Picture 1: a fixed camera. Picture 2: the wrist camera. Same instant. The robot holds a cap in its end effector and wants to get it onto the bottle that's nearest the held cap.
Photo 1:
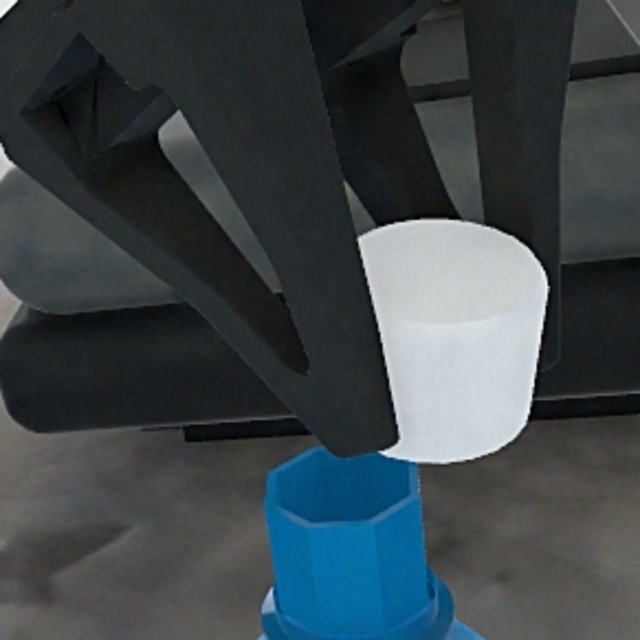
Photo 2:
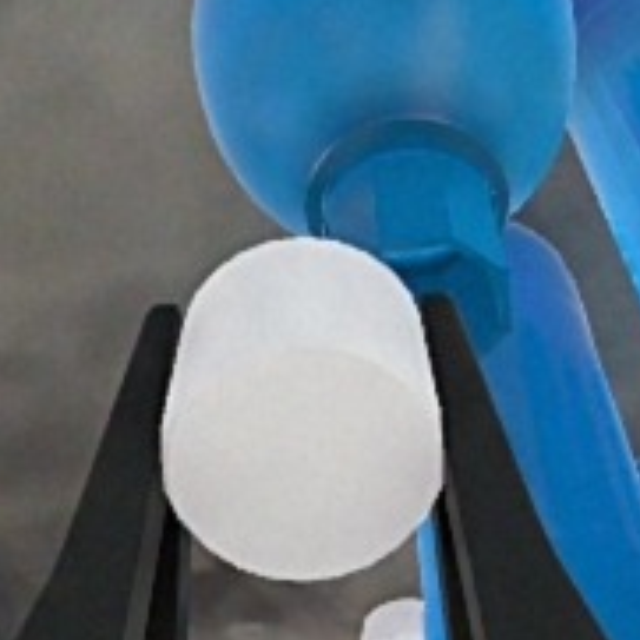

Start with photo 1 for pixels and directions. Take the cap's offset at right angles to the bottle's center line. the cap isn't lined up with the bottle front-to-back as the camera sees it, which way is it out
back, away from the camera
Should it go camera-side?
Yes.
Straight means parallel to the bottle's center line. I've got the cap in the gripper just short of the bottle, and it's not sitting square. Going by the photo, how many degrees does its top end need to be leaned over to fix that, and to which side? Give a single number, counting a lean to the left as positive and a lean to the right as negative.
6.5°
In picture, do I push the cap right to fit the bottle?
No
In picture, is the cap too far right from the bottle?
Yes
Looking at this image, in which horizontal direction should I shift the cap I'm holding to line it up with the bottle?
To the left.
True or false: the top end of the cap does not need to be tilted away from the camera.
False
